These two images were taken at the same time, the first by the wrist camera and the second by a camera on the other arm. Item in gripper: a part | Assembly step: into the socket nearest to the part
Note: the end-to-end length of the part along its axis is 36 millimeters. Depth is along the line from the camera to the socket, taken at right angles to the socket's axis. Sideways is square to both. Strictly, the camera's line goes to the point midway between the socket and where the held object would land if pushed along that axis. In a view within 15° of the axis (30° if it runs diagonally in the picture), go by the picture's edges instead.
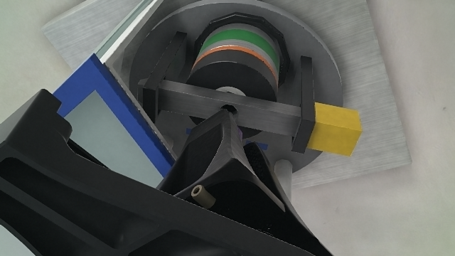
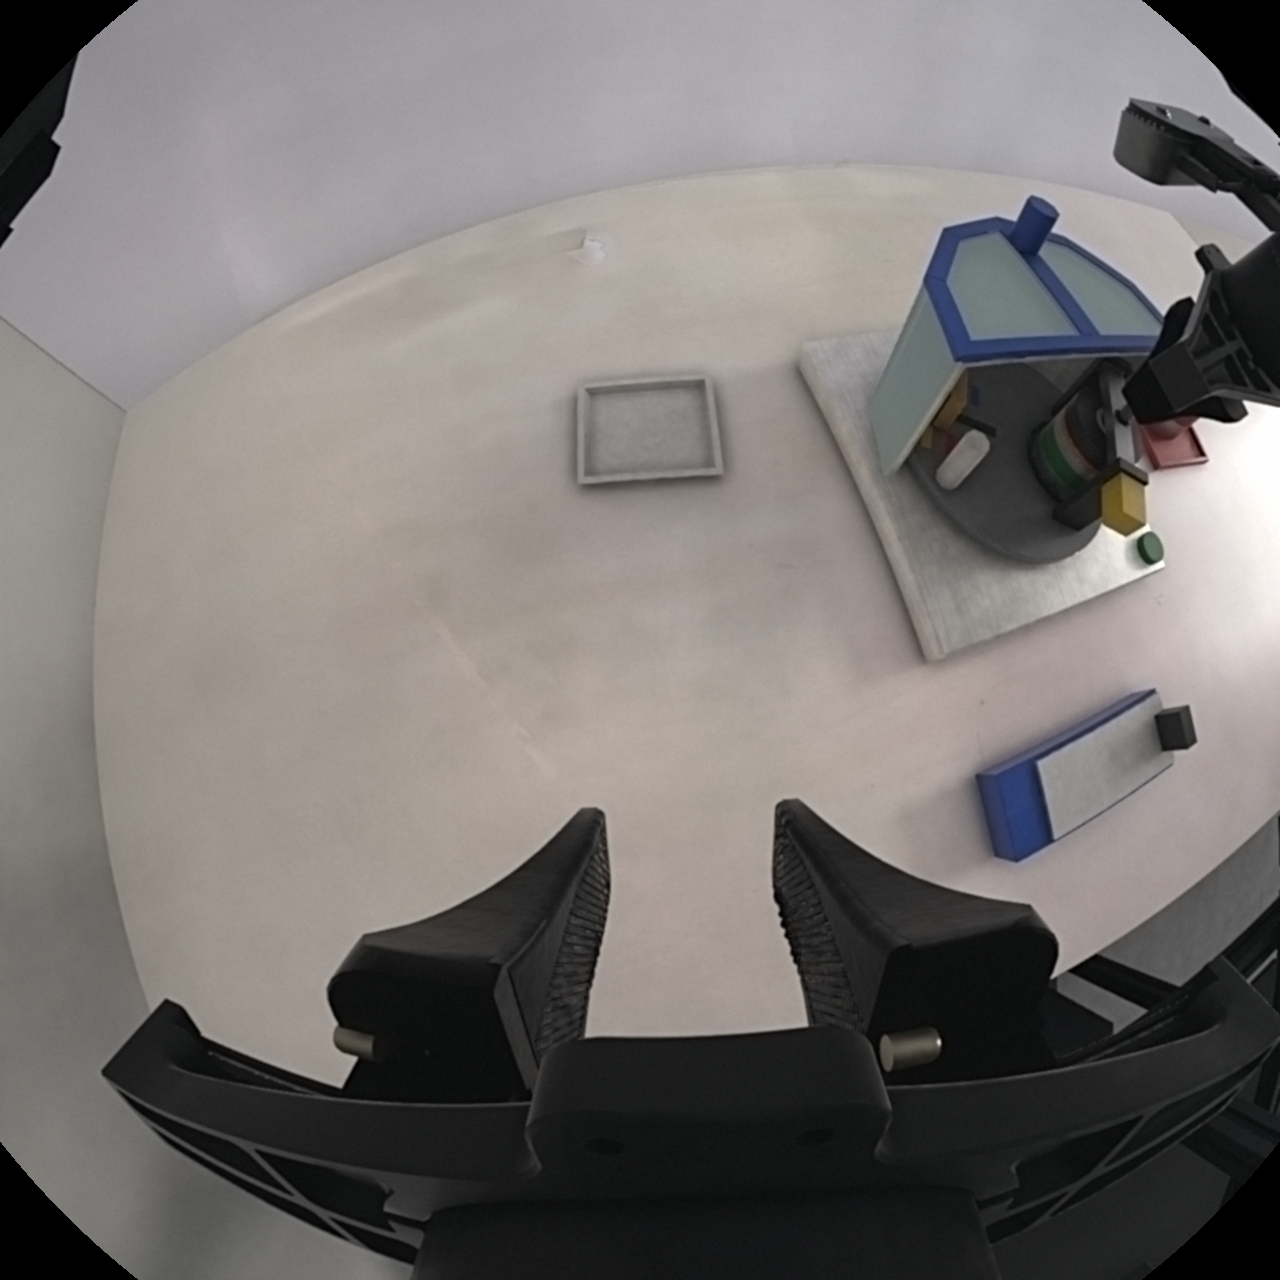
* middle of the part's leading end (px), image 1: (227, 115)
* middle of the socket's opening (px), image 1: (228, 113)
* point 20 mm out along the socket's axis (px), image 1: (222, 136)
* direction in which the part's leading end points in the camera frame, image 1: [0.09, -0.66, 0.75]
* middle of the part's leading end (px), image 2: (1124, 416)
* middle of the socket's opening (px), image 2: (1121, 417)
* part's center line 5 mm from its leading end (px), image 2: (1128, 411)
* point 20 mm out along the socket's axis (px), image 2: (1141, 399)
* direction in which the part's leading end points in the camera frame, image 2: [0.14, 0.17, 0.98]
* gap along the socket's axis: 2.3 mm
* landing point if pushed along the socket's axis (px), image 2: (1122, 418)
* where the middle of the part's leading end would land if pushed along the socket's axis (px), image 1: (228, 112)
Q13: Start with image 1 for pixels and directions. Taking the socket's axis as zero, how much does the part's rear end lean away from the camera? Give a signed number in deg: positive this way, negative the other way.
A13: 3
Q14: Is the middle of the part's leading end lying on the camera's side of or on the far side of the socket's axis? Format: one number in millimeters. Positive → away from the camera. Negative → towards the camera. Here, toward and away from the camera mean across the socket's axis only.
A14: -0.2
